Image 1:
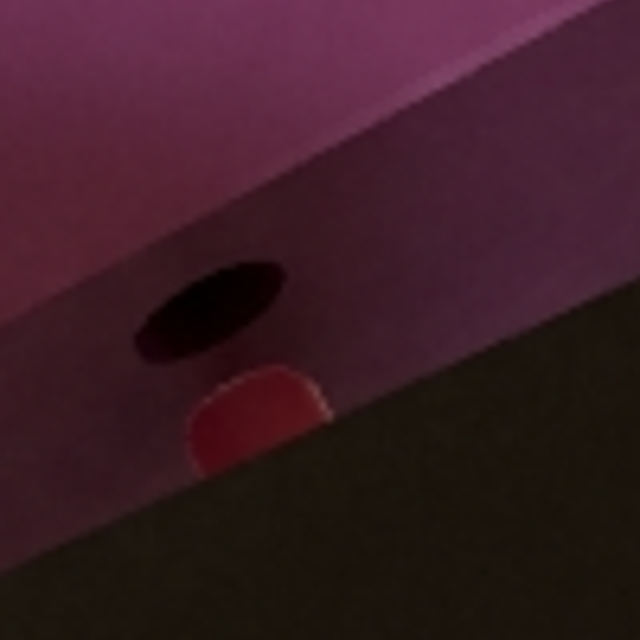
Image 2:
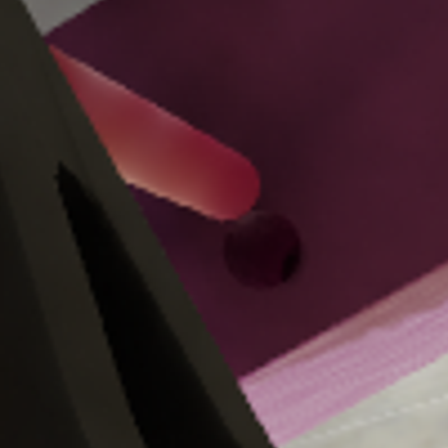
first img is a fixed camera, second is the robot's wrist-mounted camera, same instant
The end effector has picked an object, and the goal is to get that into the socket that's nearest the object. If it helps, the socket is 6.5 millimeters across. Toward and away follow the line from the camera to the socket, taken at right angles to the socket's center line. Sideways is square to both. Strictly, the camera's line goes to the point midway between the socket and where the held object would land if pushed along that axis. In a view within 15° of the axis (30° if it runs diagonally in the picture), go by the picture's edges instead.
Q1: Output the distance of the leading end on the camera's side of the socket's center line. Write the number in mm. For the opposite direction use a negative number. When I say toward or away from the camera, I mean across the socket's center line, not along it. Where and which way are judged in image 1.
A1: -5
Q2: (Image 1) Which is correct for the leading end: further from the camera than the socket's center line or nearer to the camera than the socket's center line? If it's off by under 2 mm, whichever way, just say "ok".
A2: further
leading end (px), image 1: (239, 400)
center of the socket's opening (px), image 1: (209, 312)
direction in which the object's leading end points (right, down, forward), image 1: [-0.50, -0.81, 0.29]
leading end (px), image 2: (229, 188)
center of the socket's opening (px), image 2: (261, 249)
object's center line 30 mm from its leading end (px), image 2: (108, 129)
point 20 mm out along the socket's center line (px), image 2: (193, 218)
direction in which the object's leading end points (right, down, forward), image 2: [0.38, 0.15, 0.91]
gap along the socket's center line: 2 mm
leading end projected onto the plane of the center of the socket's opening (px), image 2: (234, 190)
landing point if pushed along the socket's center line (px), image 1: (219, 366)
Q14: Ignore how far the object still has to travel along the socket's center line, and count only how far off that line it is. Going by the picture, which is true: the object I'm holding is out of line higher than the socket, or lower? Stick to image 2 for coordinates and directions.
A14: higher
